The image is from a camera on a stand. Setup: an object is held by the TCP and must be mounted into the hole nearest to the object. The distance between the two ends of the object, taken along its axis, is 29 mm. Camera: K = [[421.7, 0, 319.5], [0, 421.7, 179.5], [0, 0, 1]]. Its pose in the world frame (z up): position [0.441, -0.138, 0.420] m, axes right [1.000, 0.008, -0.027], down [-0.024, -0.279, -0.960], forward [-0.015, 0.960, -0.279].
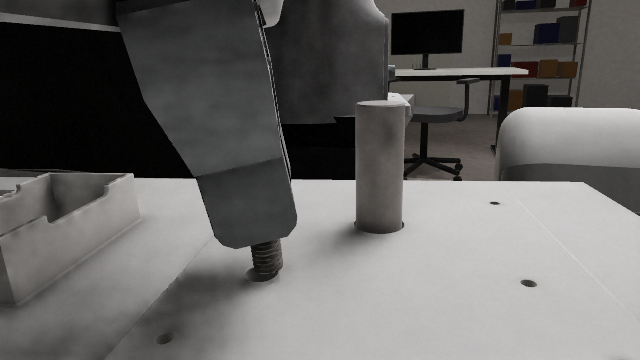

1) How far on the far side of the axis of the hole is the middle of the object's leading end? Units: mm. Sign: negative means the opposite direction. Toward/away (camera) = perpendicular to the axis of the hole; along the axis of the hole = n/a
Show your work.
Lower end at (268,267), hole at (261,273)
Gap along the axis ≈ 1.9 mm
Pushed straight in, it lands at (269,273)
Its miss has a component of 1.4 px to the near side
Scale that way ≈ 1.77 px/mm
Offset = 1.4 / 1.77 = 0.8 mm
Answer: -0.8
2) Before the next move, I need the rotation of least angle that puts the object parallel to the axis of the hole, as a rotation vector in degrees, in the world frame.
[-2, 3, 0]
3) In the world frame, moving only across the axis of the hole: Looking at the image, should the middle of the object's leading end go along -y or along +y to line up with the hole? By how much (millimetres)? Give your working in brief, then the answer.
Move right ≈ -2.1 mm, along [0.99, 0.17, 0.00]
Move to the far side ≈ 0.8 mm, along [-0.17, 0.99, 0.00]
y: -2.1 × 0.17 + 0.8 × 0.99 = 0.4 mm
Answer: +y, 0.4 mm
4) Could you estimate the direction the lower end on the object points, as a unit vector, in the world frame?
[0.05, 0.03, -1.00]
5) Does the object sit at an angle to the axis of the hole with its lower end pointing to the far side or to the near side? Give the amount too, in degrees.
Far side, 1°
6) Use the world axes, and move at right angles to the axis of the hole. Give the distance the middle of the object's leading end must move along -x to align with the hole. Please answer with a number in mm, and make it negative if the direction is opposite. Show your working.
Move right ≈ -2.1 mm, along [0.99, 0.17, 0.00]
Move to the far side ≈ 0.8 mm, along [-0.17, 0.99, 0.00]
x: -2.1 × 0.99 + 0.8 × -0.17 = -2.2 mm
Answer: 2.2
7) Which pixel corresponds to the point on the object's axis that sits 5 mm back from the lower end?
(266,250)
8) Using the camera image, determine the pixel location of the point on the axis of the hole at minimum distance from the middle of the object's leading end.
(260,266)
